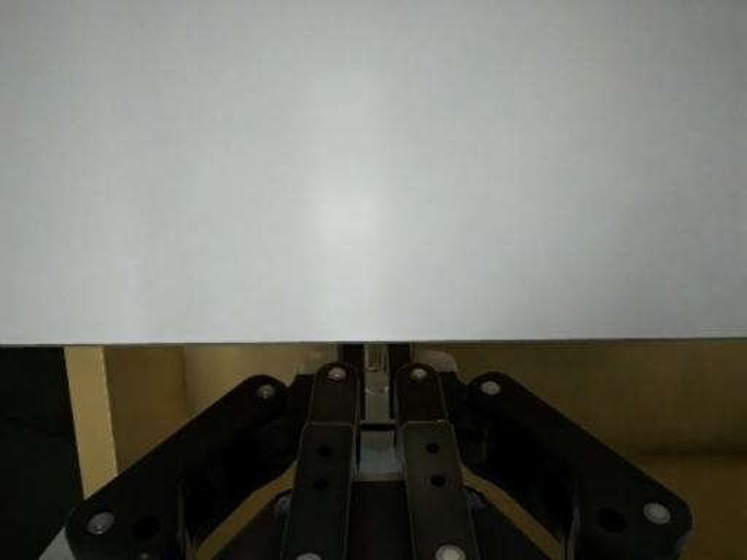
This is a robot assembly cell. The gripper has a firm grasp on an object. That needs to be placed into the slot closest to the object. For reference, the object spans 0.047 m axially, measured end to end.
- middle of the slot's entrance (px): (377, 427)
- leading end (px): (376, 395)
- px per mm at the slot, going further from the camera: 1.3
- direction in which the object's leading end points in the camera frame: [0.00, 0.93, 0.38]
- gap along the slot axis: 11 mm
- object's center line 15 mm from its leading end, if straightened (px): (376, 355)
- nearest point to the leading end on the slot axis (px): (377, 398)
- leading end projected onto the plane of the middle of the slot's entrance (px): (376, 423)
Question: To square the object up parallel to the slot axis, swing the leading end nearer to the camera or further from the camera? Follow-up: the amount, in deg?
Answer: nearer, 9 degrees
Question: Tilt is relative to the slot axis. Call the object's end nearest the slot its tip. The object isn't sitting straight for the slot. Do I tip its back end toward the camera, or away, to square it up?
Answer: Away
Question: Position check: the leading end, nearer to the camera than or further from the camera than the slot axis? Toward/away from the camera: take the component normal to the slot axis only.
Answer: further
